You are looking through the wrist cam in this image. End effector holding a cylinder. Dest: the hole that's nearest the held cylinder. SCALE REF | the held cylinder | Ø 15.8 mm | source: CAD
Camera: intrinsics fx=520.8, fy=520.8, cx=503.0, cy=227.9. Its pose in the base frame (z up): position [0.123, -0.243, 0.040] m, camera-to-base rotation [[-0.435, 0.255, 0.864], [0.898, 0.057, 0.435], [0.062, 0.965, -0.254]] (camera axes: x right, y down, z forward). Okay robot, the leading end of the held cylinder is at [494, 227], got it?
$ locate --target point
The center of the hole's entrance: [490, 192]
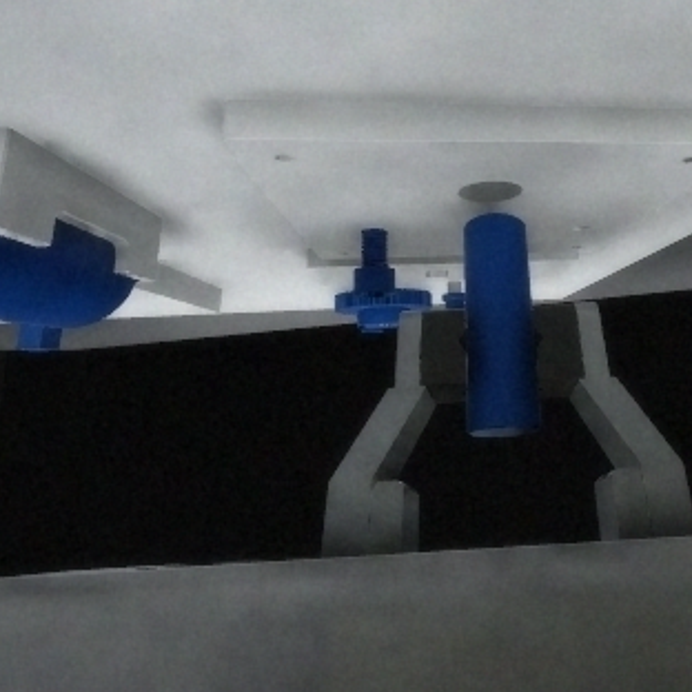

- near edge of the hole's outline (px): [489, 181]
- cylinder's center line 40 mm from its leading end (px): [502, 388]
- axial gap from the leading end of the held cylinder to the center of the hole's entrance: 9.7 mm
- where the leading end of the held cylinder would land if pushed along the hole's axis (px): [492, 191]
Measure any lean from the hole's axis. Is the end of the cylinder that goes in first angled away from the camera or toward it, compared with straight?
away
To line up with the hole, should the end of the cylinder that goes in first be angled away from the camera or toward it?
toward
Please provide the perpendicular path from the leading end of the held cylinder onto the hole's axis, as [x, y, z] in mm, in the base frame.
[1.0, -0.1, 0.0]
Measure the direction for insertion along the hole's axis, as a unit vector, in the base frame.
[0.00, 0.00, -1.00]
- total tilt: 13°
